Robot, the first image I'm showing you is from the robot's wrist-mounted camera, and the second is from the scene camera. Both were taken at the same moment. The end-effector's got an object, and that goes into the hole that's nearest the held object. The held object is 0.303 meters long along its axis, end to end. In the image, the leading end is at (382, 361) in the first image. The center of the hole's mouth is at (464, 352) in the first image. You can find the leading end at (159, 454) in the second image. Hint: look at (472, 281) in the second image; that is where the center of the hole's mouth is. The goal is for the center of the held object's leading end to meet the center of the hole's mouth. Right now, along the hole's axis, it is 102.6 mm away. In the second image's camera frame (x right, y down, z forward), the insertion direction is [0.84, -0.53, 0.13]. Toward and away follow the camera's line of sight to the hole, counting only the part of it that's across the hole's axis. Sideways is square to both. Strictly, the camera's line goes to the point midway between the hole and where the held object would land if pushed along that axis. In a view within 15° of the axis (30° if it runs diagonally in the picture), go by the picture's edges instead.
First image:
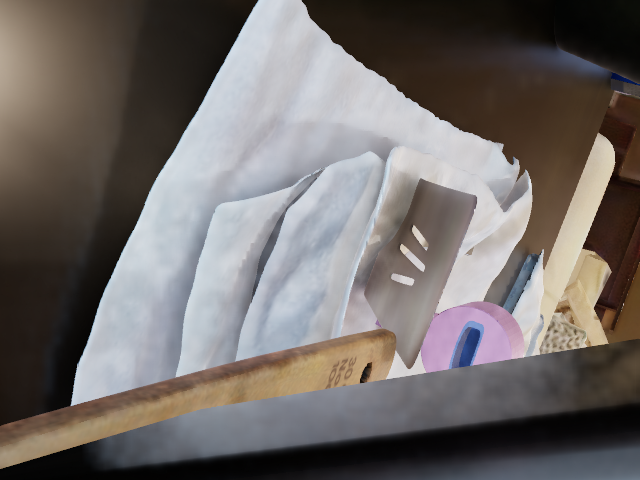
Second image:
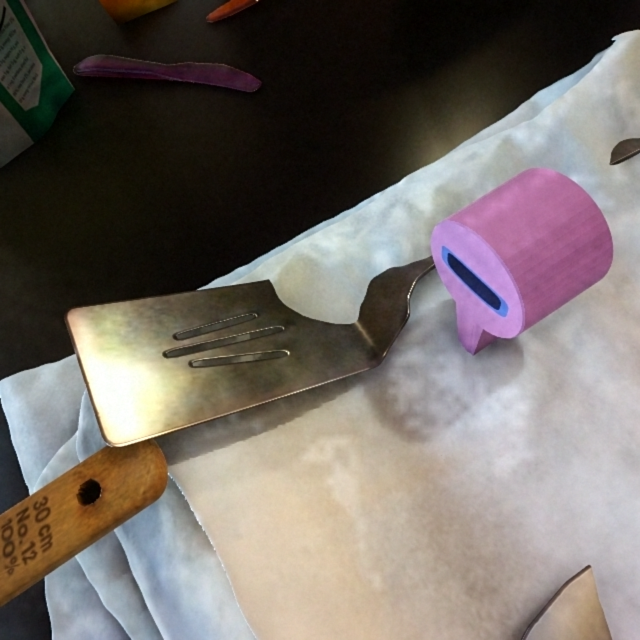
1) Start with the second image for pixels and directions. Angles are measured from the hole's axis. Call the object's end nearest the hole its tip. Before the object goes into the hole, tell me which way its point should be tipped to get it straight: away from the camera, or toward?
Away
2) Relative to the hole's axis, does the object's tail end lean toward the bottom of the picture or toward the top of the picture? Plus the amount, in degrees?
Down, 1°
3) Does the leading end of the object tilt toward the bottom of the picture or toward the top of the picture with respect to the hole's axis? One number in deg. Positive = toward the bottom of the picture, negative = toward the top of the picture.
-1
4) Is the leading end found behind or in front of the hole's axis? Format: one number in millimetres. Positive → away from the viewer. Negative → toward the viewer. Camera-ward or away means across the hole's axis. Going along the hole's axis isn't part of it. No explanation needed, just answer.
+7.9
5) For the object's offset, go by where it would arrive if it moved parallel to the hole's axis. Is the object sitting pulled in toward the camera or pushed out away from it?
Pushed out away from the camera, 7.9 mm.
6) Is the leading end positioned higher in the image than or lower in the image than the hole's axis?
Higher
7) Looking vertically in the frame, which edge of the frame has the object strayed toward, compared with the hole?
The top edge
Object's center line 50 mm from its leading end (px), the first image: (308, 386)
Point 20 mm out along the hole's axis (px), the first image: (452, 358)
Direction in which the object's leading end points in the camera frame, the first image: [0.44, 0.01, 0.90]
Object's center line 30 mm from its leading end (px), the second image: (65, 516)
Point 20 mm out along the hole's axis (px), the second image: (417, 317)
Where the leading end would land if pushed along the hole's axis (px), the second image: (450, 269)
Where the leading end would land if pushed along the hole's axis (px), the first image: (464, 328)
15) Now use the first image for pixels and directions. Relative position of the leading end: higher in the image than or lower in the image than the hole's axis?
Higher
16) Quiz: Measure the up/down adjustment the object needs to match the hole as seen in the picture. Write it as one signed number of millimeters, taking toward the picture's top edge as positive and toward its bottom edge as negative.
-9.4 mm
